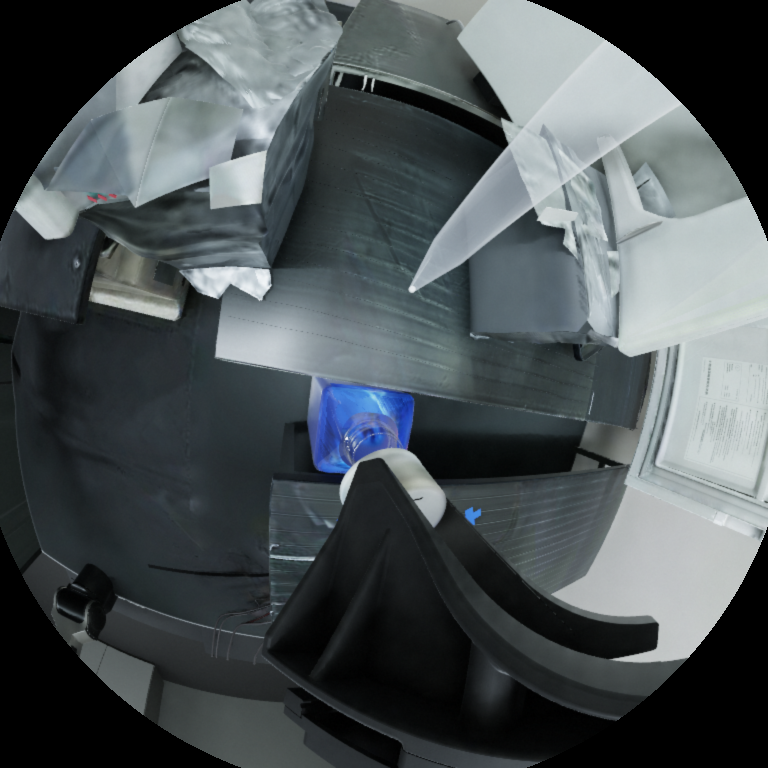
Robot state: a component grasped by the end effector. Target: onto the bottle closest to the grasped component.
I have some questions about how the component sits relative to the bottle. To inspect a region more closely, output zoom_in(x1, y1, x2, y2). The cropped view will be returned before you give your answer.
zoom_in(260, 390, 420, 550)
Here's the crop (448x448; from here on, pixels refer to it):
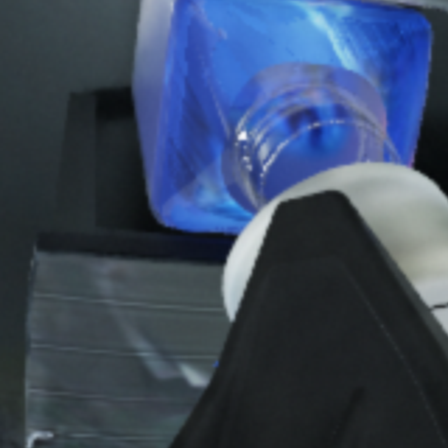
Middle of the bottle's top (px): [333, 187]
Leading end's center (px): [341, 263]
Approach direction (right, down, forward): [-0.30, -0.13, 0.95]
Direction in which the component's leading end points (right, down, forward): [-0.38, -0.35, 0.85]
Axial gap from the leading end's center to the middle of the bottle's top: 45 mm
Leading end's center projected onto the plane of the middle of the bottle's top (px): [281, 169]

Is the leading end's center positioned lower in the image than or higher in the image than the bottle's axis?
Higher

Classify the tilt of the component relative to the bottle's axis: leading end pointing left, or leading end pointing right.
Left

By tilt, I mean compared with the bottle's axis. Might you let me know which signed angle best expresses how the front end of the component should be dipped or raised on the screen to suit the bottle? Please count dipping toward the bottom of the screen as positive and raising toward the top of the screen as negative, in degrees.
+13°

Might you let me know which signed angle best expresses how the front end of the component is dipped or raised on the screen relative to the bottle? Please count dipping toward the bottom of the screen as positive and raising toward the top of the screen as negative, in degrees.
-13°
